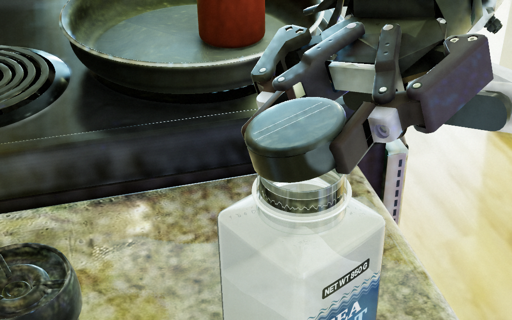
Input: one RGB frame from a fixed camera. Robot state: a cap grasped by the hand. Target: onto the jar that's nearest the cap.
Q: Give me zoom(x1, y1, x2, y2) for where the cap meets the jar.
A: zoom(230, 70, 400, 240)
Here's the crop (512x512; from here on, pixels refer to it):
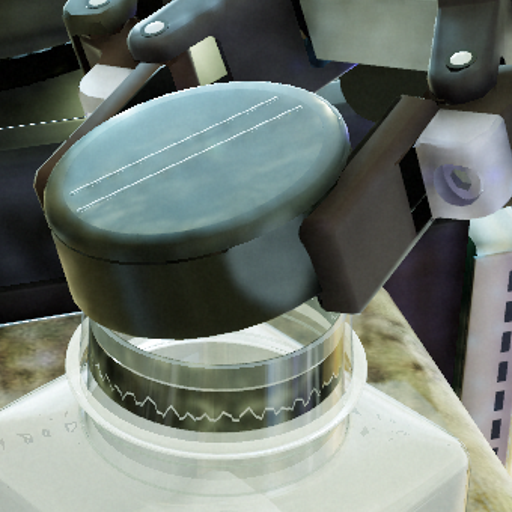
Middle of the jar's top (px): x=217, y=289
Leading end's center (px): x=217, y=249
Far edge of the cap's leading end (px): x=219, y=171
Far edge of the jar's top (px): x=218, y=217
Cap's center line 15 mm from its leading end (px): x=197, y=180
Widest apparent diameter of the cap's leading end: 305 px
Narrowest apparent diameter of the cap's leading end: 160 px
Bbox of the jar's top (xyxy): [82, 217, 351, 369]
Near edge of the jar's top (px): x=215, y=370
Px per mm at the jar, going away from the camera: 3.1
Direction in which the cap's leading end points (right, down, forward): [0.26, 0.81, 0.52]
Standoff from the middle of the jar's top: 8.5 mm
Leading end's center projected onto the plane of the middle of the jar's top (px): x=216, y=289
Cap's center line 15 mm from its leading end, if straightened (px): x=218, y=178
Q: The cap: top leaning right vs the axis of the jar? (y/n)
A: No
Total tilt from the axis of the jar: 14.1°
